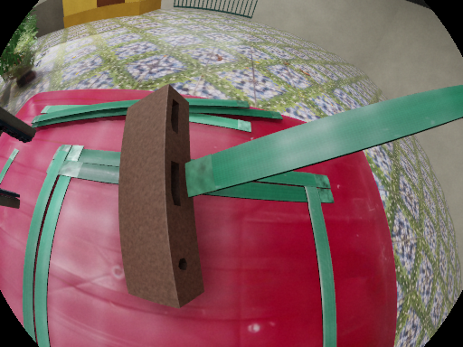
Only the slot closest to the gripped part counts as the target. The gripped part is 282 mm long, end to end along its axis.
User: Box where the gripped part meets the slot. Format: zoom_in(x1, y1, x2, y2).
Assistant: zoom_in(160, 80, 370, 290)
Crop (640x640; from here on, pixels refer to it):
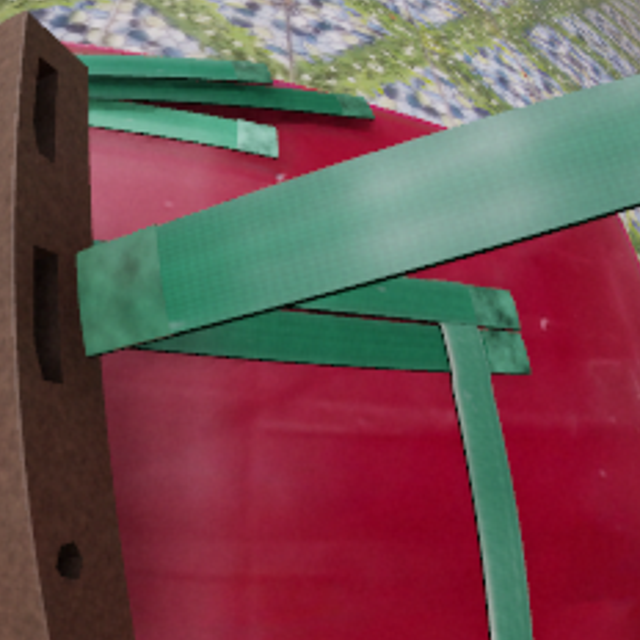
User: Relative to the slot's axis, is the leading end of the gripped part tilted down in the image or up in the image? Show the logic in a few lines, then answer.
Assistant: Leading end at [81, 303]
50 mm back along its center line: [436, 194]
If it were straight, that would be at [441, 220]
The difference has a component of 25.9 px up in the image
At about 8.59 px/mm, that's 25.9 / 8.59 = 3.0 mm
Its rear end leans asin(3.0 / 50) = 3° that way, so its leading end points down in the image
Answer: Down
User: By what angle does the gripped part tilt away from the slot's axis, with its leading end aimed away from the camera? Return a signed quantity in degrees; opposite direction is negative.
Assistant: 4
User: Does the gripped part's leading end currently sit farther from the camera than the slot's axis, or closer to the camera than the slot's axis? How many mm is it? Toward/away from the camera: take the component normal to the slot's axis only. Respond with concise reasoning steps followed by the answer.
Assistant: Leading end at [81, 303], slot at [46, 313]
Gap along the axis ≈ 6.6 mm
Pushed straight in, it lands at [46, 312]
Its miss has a component of 0.5 px farther from the camera
Scale that way ≈ 3.92 px/mm
Offset = 0.5 / 3.92 = 0.1 mm
Answer: 0.1 mm farther
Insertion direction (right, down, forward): [-0.93, 0.21, 0.32]
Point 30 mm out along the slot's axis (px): [234, 269]
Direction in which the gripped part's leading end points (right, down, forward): [-0.89, 0.26, 0.38]
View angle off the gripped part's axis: 54°
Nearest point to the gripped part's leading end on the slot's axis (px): [81, 305]
